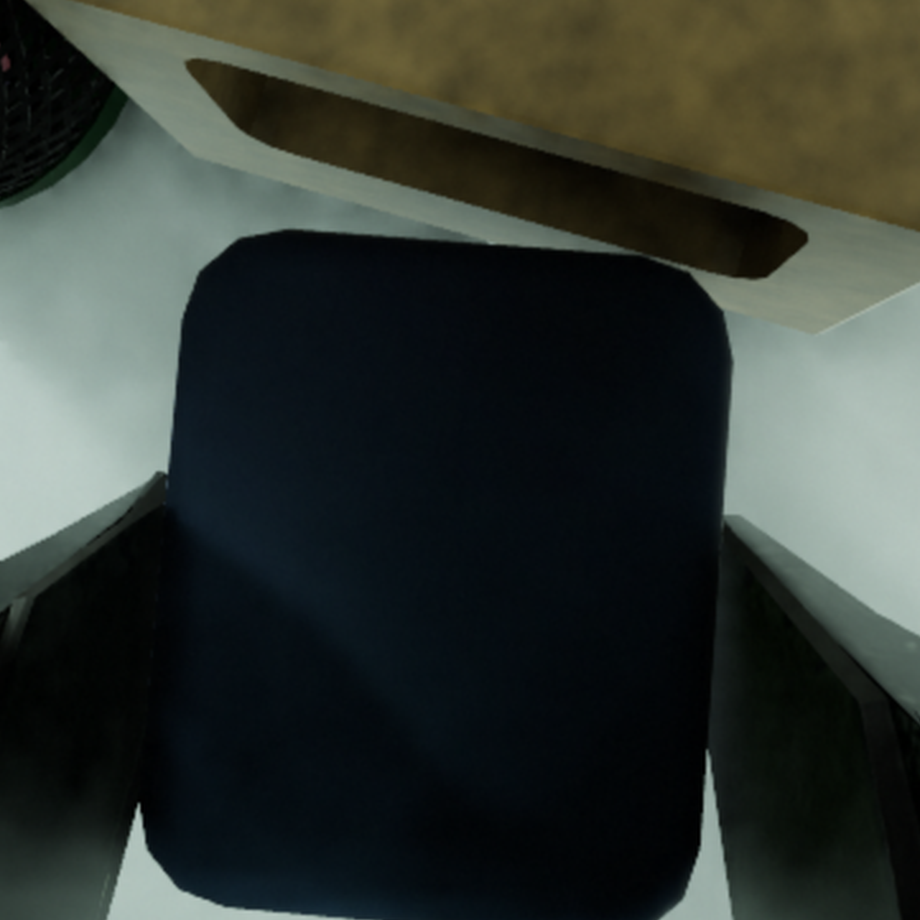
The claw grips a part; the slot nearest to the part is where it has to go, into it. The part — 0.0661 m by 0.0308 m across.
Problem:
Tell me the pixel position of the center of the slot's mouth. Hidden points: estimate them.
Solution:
(490, 178)
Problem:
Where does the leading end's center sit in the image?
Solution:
(462, 254)
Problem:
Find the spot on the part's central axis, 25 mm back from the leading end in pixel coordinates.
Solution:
(447, 449)
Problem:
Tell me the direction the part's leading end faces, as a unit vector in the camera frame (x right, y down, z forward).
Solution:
[0.08, -1.00, 0.05]
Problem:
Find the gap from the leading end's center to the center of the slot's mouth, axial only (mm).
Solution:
6.9
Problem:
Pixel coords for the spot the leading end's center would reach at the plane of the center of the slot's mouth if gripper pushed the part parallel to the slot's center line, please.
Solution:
(478, 203)
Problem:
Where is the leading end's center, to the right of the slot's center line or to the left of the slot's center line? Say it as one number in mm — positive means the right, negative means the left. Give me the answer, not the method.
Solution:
-0.5
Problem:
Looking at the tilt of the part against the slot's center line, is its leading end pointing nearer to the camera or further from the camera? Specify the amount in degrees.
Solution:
0 deg
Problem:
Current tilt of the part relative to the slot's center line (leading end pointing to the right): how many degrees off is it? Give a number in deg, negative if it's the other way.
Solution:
-13
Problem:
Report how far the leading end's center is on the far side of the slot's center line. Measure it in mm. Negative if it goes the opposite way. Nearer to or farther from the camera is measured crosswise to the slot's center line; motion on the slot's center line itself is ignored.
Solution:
+14.9
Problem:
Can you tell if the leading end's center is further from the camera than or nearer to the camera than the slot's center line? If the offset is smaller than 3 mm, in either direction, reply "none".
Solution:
Further
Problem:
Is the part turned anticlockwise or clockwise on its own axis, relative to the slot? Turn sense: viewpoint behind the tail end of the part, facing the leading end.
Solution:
Clockwise
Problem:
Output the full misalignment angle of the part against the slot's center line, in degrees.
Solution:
13
